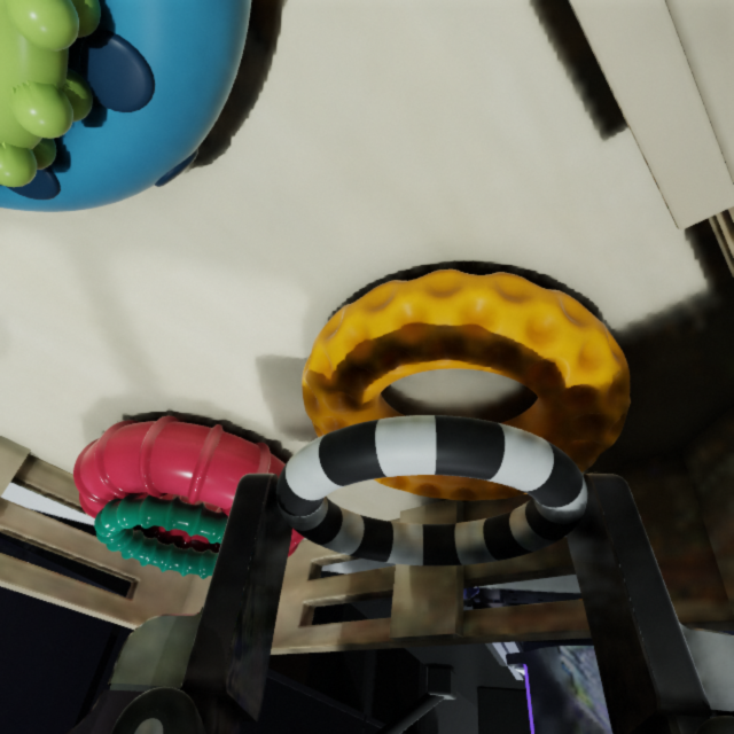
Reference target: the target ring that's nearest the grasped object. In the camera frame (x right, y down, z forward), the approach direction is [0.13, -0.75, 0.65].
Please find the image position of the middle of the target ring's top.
(456, 437)
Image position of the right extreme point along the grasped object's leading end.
(569, 481)
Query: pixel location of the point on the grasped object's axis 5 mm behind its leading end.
(426, 505)
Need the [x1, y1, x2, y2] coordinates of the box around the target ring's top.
[316, 337, 612, 503]
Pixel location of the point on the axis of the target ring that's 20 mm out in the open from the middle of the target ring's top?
(455, 506)
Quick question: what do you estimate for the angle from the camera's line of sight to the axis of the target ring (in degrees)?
57
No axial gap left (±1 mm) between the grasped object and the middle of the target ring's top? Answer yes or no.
No
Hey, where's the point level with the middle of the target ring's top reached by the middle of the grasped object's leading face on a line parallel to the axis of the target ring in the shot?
(431, 387)
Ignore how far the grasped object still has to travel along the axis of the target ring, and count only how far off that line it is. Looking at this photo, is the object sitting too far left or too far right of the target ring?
It's sitting too far left.
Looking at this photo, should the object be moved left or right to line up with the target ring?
It should be moved right.
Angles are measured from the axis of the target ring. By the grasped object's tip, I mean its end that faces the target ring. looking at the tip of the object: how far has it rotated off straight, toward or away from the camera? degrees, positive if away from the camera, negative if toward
-5°
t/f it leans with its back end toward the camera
false
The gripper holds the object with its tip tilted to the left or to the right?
The tip is tilted to the left.
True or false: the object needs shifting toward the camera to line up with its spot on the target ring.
False
